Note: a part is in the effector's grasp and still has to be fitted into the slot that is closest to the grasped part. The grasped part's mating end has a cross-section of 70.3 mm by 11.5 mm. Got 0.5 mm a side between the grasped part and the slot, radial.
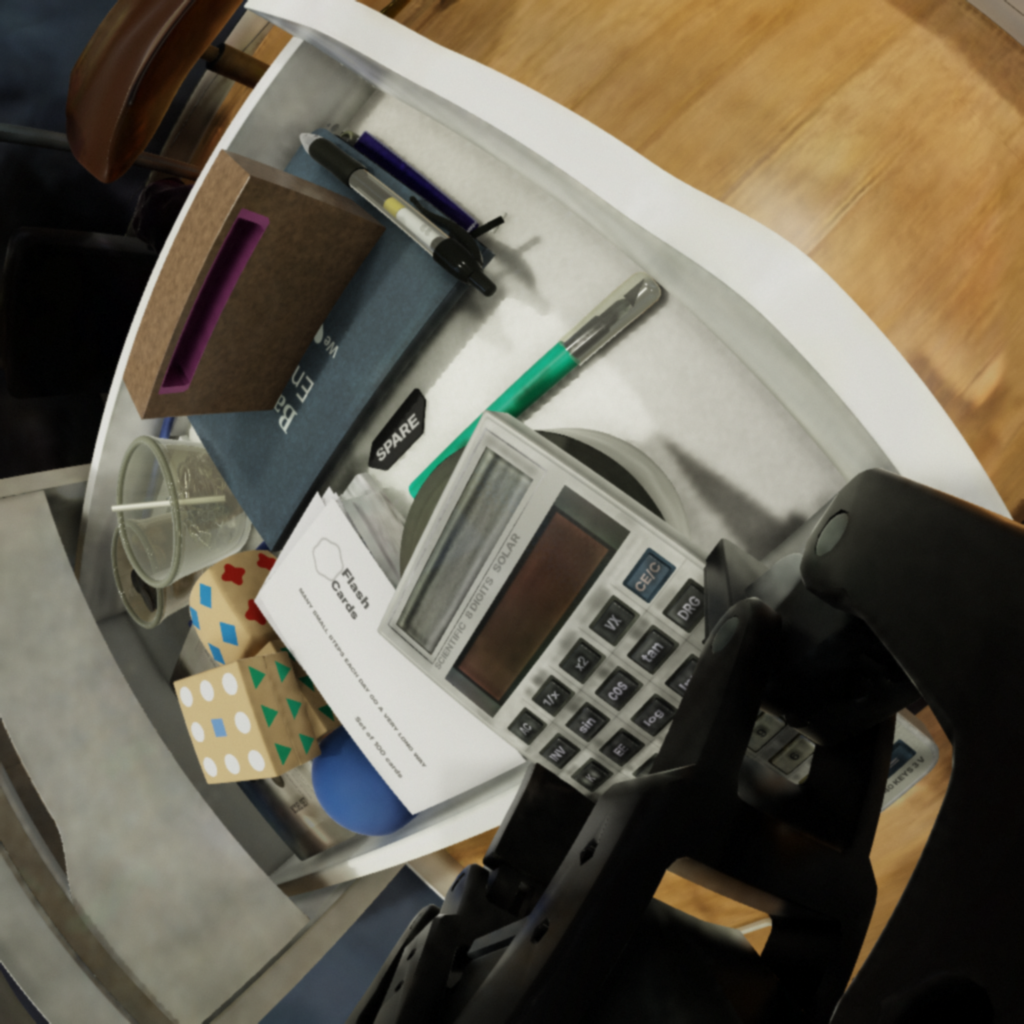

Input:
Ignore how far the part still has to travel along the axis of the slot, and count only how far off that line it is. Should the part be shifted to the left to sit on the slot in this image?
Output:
Yes
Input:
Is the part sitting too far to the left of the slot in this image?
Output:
No
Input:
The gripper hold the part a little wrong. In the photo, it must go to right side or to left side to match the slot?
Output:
Left side
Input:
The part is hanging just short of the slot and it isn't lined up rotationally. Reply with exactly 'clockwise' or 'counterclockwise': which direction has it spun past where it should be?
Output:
counterclockwise
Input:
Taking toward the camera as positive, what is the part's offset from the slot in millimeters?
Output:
5 mm
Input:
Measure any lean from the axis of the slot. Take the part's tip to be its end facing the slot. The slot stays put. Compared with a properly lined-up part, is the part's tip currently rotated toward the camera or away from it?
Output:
The tip is rotated 9° away from the camera.
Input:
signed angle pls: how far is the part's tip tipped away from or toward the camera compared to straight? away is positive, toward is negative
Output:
+9°
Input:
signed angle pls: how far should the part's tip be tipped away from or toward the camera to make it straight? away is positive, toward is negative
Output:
-9°
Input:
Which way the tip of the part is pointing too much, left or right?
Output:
It points too much to the left.
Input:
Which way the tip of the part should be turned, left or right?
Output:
It should be turned to the right.
